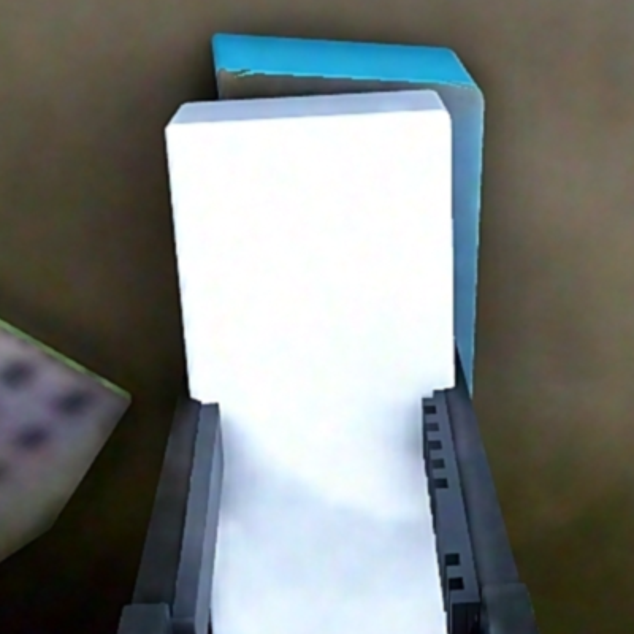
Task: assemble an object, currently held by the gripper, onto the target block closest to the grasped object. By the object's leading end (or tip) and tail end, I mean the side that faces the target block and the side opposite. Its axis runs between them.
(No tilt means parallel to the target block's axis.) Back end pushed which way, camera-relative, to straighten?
Away from the camera.
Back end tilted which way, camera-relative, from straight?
Toward the camera.
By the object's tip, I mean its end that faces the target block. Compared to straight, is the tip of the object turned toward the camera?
No
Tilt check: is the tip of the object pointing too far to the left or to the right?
right
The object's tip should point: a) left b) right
a
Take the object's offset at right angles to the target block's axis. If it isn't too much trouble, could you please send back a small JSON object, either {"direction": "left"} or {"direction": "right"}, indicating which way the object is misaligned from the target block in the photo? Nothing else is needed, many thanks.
{"direction": "left"}
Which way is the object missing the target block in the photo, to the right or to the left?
It's missing it to the left.
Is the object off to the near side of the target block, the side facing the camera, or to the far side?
near
